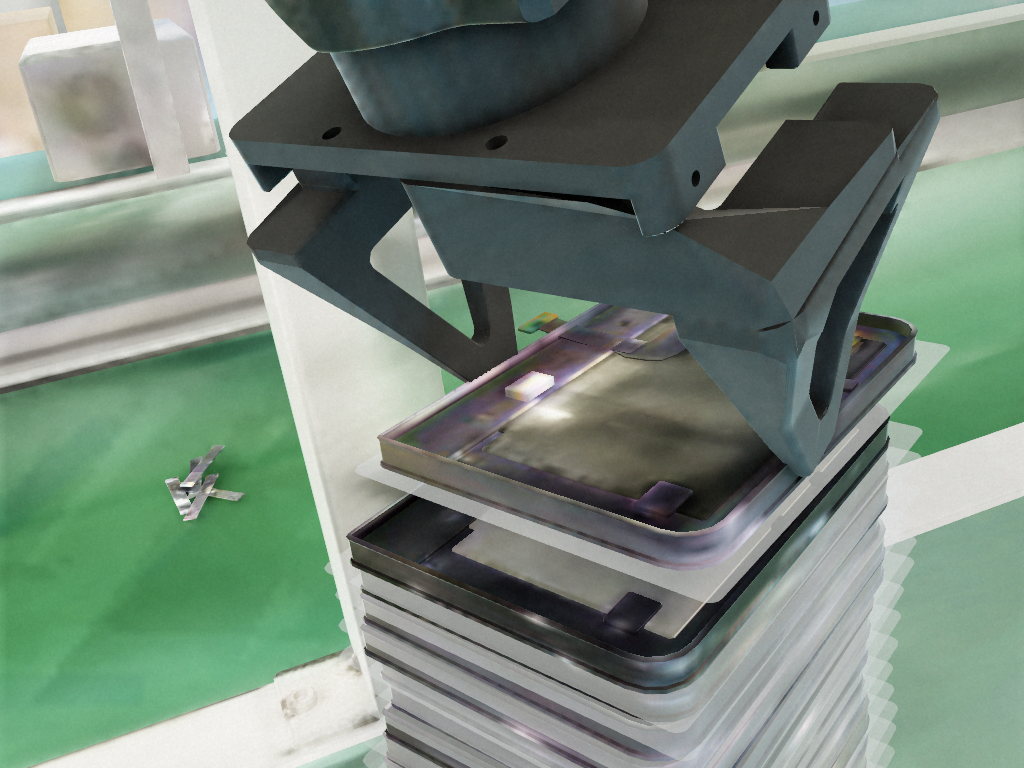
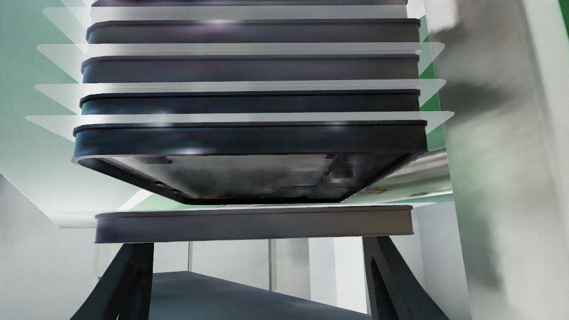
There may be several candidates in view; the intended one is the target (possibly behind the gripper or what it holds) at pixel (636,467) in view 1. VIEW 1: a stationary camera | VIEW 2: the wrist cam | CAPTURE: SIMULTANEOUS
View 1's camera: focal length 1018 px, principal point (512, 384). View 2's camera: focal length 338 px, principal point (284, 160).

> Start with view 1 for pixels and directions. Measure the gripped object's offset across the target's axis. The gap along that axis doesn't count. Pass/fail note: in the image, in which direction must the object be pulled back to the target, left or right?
Left
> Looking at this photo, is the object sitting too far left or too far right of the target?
It's sitting too far right.
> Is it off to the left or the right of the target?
right
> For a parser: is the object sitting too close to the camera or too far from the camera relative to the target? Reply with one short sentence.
It is too far from the camera.
